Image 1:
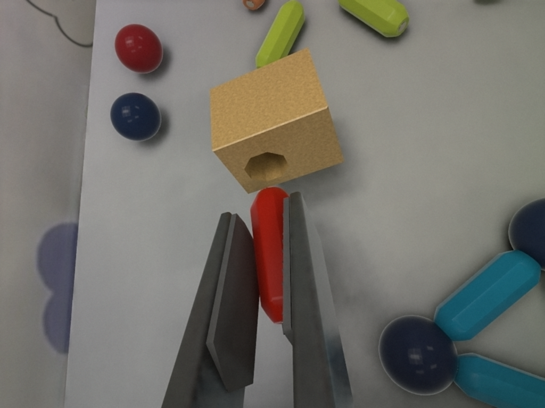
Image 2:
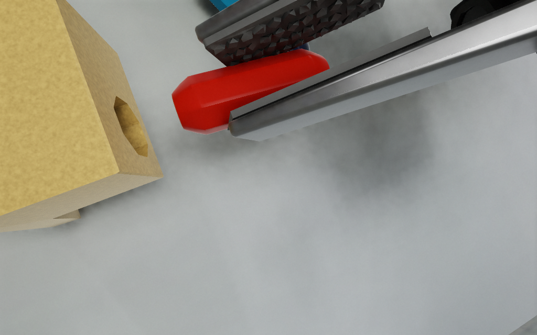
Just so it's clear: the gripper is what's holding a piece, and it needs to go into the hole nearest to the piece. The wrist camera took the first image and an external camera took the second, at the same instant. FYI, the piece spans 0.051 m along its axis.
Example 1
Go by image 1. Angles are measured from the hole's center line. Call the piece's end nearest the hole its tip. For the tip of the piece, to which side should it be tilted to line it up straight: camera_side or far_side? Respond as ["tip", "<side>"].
["tip", "far_side"]
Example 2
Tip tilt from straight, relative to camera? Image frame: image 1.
7° toward the camera.
